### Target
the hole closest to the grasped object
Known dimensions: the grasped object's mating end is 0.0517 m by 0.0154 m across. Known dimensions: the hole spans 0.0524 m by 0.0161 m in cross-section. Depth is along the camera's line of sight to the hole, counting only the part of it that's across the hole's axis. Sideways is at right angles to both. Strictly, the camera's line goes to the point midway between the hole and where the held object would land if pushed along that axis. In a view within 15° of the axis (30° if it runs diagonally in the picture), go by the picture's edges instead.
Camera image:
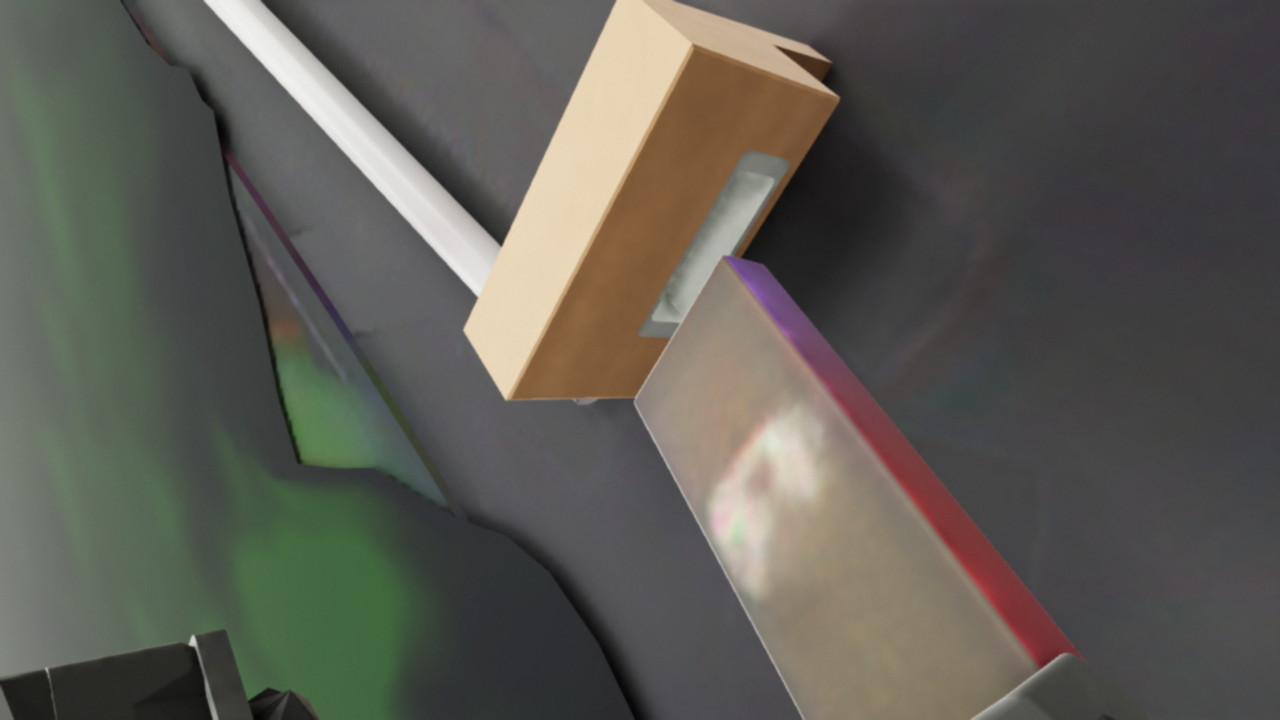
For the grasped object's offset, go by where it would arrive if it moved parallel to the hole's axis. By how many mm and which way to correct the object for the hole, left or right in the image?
18.2 mm right
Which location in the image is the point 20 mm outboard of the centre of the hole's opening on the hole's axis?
(751, 294)
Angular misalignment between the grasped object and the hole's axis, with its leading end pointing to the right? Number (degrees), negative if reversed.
4.6
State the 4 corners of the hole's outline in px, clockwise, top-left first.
(738, 169), (777, 178), (687, 323), (649, 320)
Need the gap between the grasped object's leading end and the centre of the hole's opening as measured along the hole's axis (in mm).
22.1 mm
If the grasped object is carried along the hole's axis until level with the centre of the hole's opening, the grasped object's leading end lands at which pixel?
(653, 283)
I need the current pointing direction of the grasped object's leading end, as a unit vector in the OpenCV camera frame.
[-0.36, -0.64, 0.68]
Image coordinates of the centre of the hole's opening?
(711, 251)
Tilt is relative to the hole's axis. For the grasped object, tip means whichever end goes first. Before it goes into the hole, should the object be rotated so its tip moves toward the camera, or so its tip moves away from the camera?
It should be rotated so its tip moves toward the camera.
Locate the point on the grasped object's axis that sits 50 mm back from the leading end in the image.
(782, 468)
